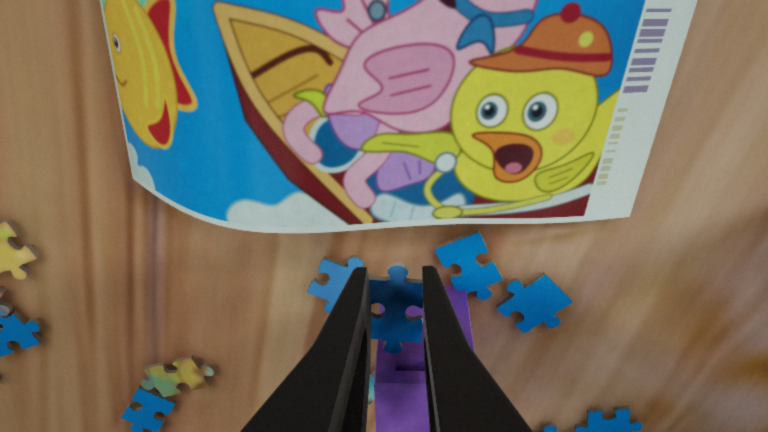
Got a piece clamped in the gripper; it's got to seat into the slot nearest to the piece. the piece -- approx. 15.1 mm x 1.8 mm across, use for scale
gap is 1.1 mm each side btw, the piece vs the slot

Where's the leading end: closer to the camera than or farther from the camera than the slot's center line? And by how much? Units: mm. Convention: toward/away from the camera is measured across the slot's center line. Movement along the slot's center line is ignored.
farther, 3.3 mm

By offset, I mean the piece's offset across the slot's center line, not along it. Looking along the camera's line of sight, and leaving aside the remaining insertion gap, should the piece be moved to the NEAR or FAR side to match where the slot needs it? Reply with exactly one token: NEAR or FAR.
NEAR

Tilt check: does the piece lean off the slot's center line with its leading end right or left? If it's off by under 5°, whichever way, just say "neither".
neither

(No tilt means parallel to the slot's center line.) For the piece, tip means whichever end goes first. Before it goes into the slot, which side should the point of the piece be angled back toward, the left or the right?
It should be angled back toward the right.

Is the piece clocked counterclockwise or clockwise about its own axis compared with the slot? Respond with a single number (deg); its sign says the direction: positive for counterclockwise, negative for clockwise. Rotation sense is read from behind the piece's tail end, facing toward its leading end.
-1

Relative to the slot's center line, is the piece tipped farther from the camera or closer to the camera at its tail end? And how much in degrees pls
closer, 1°
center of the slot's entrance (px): (426, 365)
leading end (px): (392, 351)
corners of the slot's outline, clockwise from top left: (395, 360), (457, 360), (458, 371), (394, 370)
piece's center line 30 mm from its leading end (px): (398, 264)
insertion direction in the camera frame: [0.02, 0.87, 0.50]
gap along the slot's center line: 2.0 mm
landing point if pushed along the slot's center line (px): (392, 356)
